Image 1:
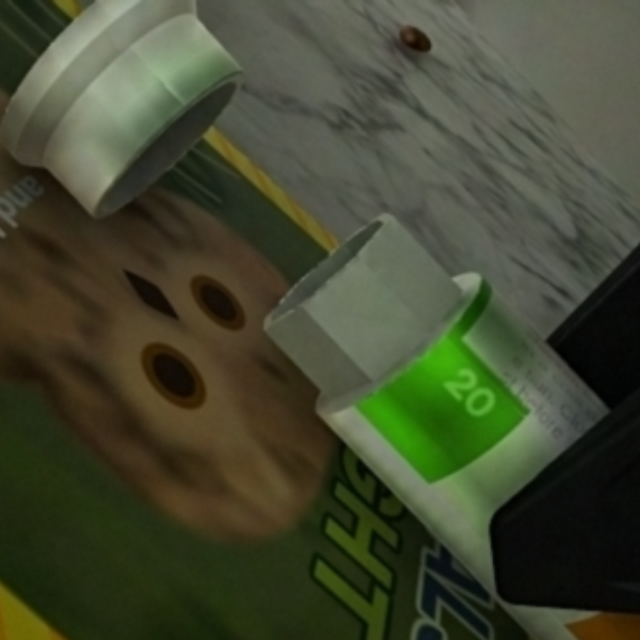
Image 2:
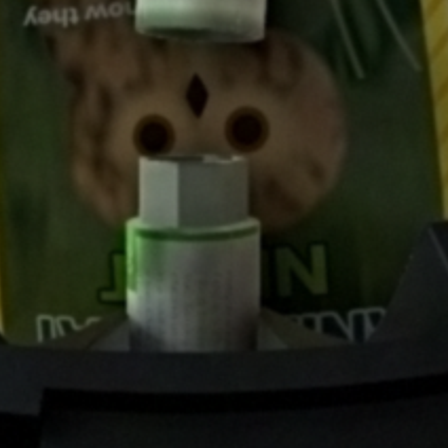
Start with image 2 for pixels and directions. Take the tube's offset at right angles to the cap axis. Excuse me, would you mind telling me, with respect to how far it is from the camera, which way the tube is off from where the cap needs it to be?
Too near the camera

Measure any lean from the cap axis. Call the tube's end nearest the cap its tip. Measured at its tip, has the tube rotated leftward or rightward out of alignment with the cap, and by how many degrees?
Leftward, 4°

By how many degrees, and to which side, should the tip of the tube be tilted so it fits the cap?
4° to the right

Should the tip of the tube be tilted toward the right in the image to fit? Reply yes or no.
yes
